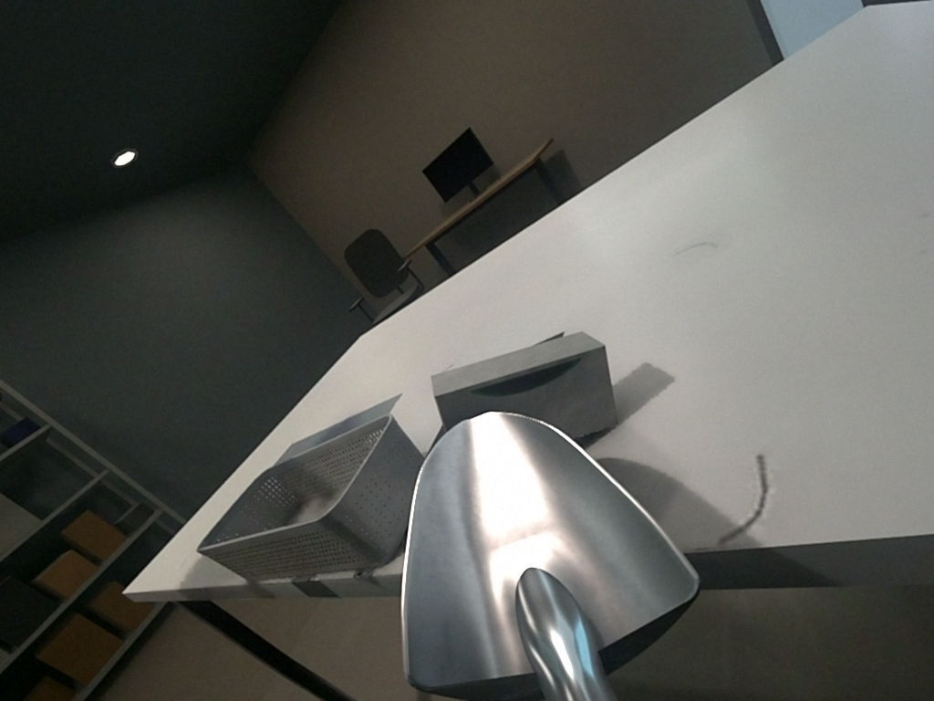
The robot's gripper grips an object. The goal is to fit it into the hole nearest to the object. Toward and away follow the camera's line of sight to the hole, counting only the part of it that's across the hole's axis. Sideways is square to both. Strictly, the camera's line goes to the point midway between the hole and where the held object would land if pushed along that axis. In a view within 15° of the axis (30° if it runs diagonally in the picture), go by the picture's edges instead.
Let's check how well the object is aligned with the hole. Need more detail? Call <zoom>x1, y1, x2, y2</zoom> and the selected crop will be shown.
<zoom>310, 241, 770, 701</zoom>
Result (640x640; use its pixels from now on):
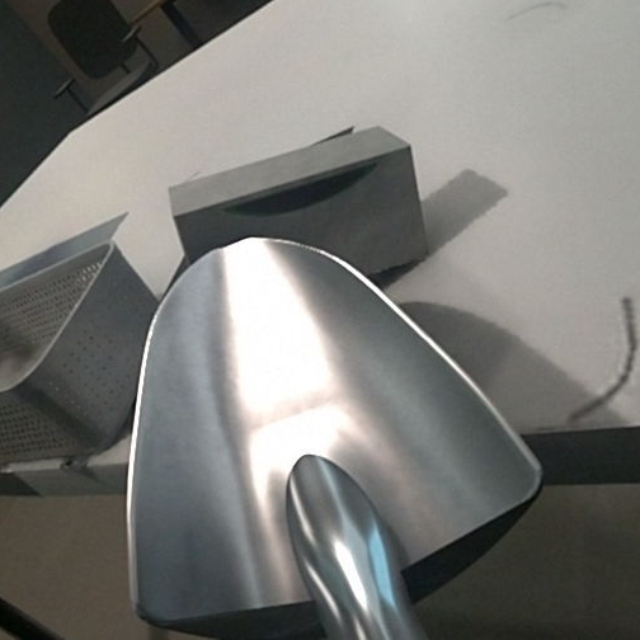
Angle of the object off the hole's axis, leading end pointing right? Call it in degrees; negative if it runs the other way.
0
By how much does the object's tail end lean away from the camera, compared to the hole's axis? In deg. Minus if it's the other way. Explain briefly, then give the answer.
Leading end at (230, 244)
50 mm back along its center line: (259, 320)
If it were straight, that would be at (256, 317)
The difference has a component of 4.2 px farther from the camera
At about 2.91 px/mm, that's 4.2 / 2.91 = 1.4 mm
Its tail end leans asin(1.4 / 50) = 2° that way, so its leading end points closer to the camera
Answer: 2
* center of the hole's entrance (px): (302, 196)
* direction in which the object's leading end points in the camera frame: [-0.15, -0.30, 0.94]
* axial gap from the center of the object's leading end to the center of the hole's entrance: 13.6 mm
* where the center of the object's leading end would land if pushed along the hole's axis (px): (225, 230)
